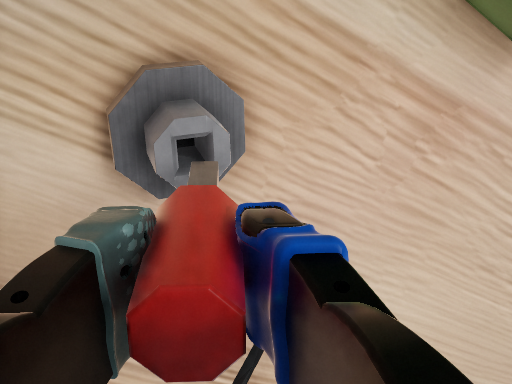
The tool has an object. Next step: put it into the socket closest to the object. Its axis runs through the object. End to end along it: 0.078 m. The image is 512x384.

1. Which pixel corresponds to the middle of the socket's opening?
[193, 154]
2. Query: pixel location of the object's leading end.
[205, 171]
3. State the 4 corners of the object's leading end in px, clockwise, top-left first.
[192, 159], [217, 159], [218, 183], [193, 183]
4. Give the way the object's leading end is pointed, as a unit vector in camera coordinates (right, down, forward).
[-0.04, -0.38, 0.93]
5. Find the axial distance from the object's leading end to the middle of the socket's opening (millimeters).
14.8
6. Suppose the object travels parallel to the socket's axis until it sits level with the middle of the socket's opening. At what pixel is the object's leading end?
[194, 154]
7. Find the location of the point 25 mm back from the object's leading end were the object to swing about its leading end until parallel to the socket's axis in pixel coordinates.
[229, 207]
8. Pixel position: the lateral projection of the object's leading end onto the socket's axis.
[204, 171]
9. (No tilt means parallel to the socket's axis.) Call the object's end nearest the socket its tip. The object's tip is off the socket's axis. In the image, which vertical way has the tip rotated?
Down
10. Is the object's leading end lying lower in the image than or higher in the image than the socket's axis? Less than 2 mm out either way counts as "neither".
neither
